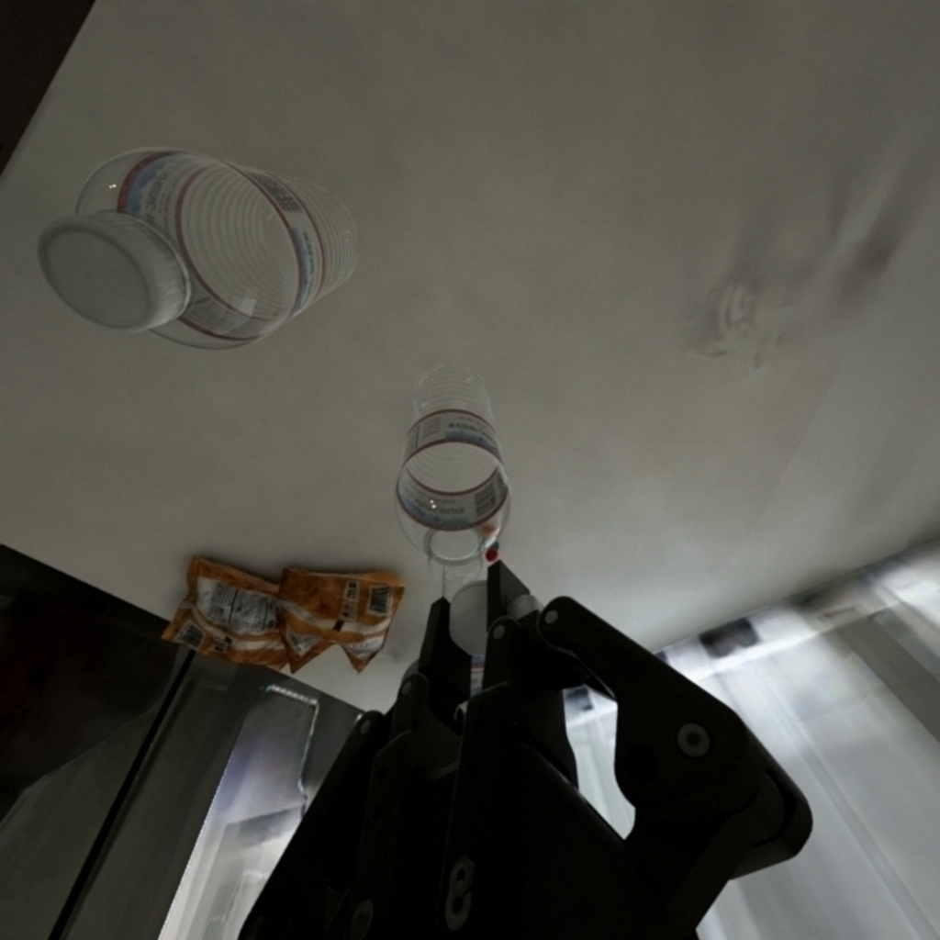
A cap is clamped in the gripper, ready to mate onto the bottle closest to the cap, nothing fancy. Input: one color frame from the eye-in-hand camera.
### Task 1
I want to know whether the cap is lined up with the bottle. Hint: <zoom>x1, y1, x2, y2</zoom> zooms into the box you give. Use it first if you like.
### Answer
<zoom>400, 510, 570, 680</zoom>
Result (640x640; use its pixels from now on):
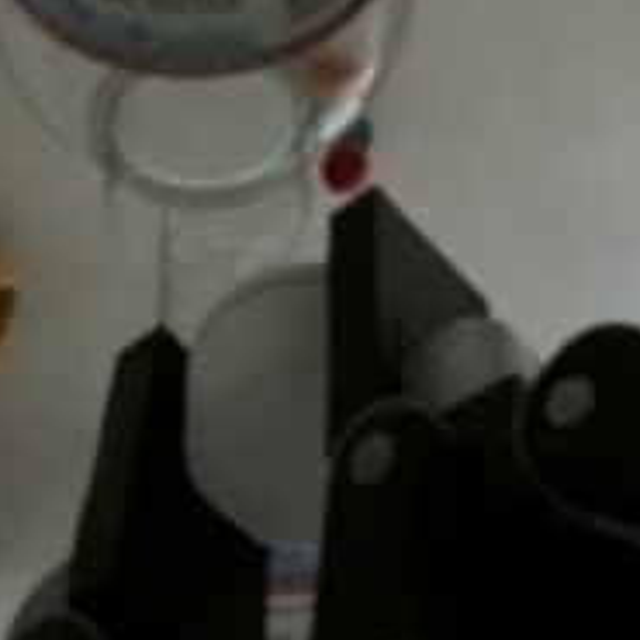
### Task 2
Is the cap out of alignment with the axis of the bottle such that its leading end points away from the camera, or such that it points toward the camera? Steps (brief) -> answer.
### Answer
If it were straight, the cap would be seen about 54° from end-on
It's seen about 43° from end-on
Its tail end leans 54 - 43 = 11° toward the camera, so its leading end points away from the camera
Answer: Away
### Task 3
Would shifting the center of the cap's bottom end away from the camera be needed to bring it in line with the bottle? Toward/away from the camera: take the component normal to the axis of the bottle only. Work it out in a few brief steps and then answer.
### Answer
Leading end at x=310, y=361, bottle at x=205, y=130
Gap along the axis ≈ 25.6 mm
Pushed straight on, it lands at x=295, y=193
Its miss has a component of 68.4 px away from the camera
Scale that way ≈ 5.52 px/mm
Offset = 68.4 / 5.52 = 12.4 mm
Answer: No
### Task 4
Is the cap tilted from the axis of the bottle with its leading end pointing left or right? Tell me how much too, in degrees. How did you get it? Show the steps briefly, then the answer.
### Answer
Leading end at x=310, y=361
10 mm back along its center line: x=313, y=427
If it were straight, that would be at x=318, y=438
The difference has a component of 4.7 px left
At about 9.12 px/mm, that's 4.7 / 9.12 = 0.5 mm
Its tail end leans asin(0.5 / 10) = 3° that way, so its leading end points right
Answer: Right, 3°
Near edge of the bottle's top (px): x=197, y=41
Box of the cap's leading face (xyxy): [190, 263, 432, 453]
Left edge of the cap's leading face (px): x=188, y=365
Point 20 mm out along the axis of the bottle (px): x=208, y=257
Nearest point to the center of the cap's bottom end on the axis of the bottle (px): x=209, y=297
